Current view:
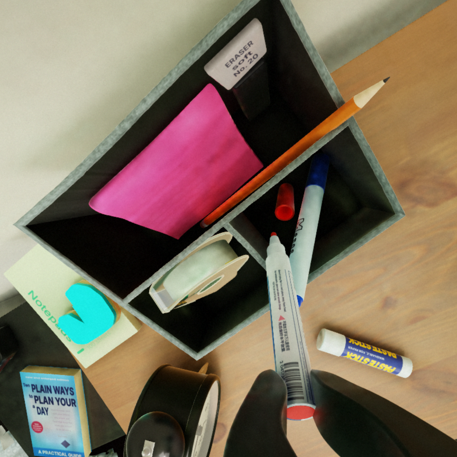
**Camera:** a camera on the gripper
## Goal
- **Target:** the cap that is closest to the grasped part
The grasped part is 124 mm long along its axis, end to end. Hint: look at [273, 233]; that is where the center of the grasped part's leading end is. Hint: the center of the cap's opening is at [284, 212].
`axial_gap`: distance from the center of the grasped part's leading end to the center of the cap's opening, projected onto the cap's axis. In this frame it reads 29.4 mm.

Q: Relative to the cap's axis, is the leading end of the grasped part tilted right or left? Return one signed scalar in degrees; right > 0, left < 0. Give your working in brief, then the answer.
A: Leading end at [273, 233]
50 mm back along its center line: [280, 284]
If it were straight, that would be at [268, 285]
The difference has a component of 12.3 px right
At about 1.7 px/mm, that's 12.3 / 1.7 = 7.2 mm
Its back end leans asin(7.2 / 50) = 8° that way, so its leading end points left
=> -8
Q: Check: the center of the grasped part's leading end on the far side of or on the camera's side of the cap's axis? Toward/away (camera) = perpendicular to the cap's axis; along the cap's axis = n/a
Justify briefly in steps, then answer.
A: Leading end at [273, 233], cap at [284, 212]
Gap along the axis ≈ 29.4 mm
Pushed straight in, it lands at [275, 210]
Its miss has a component of 2.4 px towards the camera
Scale that way ≈ 1.06 px/mm
Offset = 2.4 / 1.06 = 2.3 mm
=> camera's side
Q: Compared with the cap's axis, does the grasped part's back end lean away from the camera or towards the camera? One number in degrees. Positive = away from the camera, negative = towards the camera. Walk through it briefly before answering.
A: Leading end at [273, 233]
50 mm back along its center line: [280, 284]
If it were straight, that would be at [268, 285]
The difference has a component of 2.0 px towards the camera
At about 1.13 px/mm, that's 2.0 / 1.13 = 1.8 mm
Its back end leans asin(1.8 / 50) = 2° that way, so its leading end points away from the camera
=> -2
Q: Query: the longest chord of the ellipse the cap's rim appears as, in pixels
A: 16 px
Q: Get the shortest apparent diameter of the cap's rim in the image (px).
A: 13 px
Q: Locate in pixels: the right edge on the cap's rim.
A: [292, 213]
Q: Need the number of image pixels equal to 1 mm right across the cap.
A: 1.3
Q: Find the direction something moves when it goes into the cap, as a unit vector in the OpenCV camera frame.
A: [0.16, -0.67, 0.72]
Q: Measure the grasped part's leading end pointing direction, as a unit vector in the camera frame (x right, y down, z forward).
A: [0.02, -0.65, 0.76]
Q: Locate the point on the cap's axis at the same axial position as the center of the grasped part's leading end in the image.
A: [283, 236]
